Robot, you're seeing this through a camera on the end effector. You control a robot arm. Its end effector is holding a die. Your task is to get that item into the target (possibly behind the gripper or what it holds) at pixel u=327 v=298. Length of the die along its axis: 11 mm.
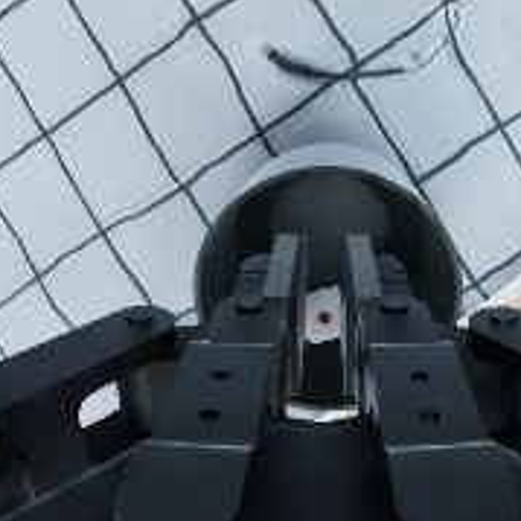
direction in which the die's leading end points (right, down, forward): [-0.01, 0.13, 0.99]
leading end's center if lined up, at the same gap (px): (326, 325)

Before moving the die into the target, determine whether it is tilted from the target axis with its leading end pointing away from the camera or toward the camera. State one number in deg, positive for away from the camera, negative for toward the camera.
15
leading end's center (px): (325, 310)
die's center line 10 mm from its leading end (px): (324, 317)
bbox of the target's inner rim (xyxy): [199, 172, 456, 406]
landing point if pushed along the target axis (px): (325, 283)
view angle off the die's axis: 9°

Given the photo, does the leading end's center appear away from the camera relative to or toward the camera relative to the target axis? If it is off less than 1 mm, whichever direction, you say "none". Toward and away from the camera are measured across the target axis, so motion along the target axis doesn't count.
toward

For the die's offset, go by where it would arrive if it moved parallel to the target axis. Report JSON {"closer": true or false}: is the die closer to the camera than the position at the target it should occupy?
{"closer": true}
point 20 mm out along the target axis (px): (326, 330)

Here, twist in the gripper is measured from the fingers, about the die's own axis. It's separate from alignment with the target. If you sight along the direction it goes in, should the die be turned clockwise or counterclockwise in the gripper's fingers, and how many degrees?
Clockwise, 17 degrees

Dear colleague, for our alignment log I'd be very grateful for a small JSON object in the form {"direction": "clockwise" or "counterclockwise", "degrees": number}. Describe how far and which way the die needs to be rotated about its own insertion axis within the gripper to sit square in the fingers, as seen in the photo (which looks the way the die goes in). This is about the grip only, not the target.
{"direction": "clockwise", "degrees": 17}

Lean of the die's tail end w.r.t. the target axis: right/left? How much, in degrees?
0°
